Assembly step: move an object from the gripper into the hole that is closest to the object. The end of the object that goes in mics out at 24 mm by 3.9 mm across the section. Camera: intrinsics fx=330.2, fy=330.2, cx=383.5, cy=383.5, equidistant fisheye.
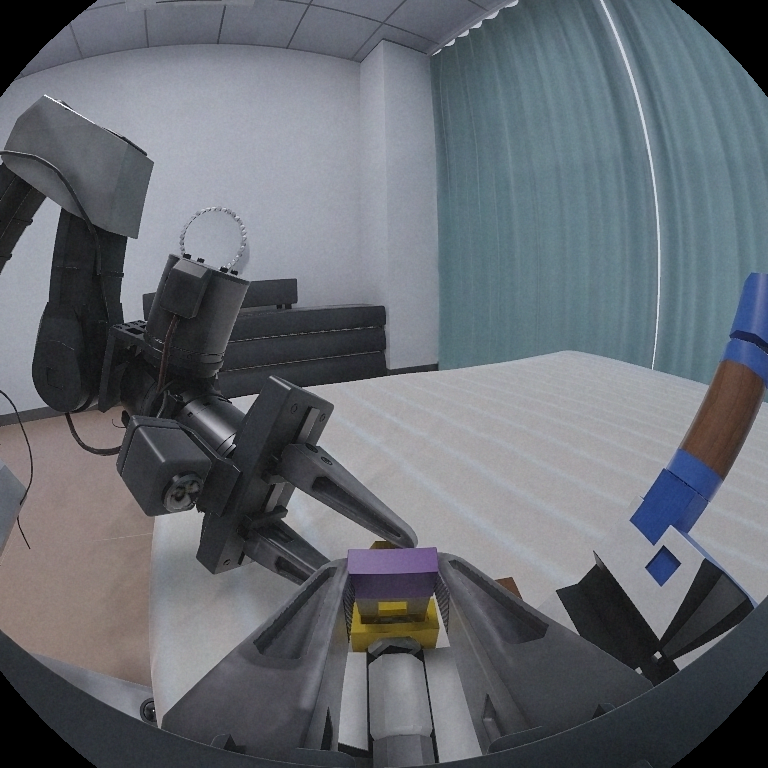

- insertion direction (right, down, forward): [0.01, 0.96, 0.27]
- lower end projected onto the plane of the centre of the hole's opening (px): x=392, y=615
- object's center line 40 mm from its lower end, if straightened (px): x=393, y=536
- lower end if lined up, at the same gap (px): x=393, y=612
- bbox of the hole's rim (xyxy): [360, 607, 428, 624]
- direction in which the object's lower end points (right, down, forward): [0.02, 0.86, 0.52]
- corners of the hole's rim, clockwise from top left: x=360, y=610, x=426, y=607, x=428, y=620, x=360, y=624
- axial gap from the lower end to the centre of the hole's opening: 2.4 mm
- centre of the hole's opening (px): x=393, y=616
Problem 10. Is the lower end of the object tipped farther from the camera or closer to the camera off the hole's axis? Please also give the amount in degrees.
farther, 15°
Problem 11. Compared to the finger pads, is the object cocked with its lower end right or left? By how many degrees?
0°
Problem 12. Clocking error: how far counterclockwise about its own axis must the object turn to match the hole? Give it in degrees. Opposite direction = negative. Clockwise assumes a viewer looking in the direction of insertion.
+2
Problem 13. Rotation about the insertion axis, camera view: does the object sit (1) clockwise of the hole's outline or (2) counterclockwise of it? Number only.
1
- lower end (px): x=392, y=612
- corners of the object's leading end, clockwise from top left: x=361, y=609, x=423, y=607, x=423, y=614, x=361, y=615
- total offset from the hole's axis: 0.5 mm
